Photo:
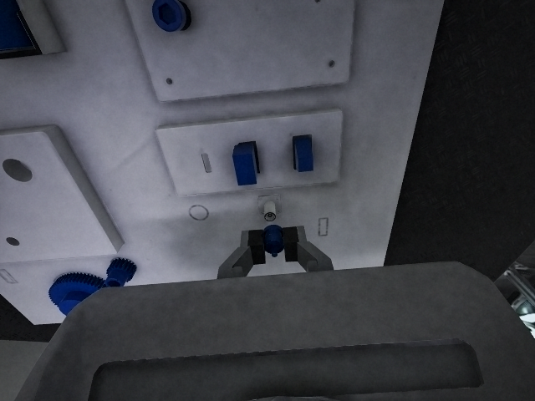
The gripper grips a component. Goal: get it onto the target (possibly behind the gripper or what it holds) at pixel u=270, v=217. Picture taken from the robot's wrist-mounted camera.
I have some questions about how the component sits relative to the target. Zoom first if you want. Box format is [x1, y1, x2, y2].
[230, 170, 330, 270]
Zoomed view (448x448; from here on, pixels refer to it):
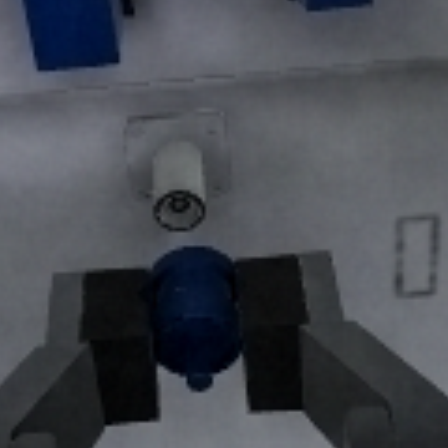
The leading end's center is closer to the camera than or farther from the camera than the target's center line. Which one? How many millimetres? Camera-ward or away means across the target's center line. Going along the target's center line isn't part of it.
Farther, 4.3 mm
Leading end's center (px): [193, 279]
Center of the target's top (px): [179, 212]
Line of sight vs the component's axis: 43°
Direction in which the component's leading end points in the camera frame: [-0.02, -0.58, 0.81]
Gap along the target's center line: 11.5 mm
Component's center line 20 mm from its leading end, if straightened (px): [197, 371]
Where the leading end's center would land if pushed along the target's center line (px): [191, 233]
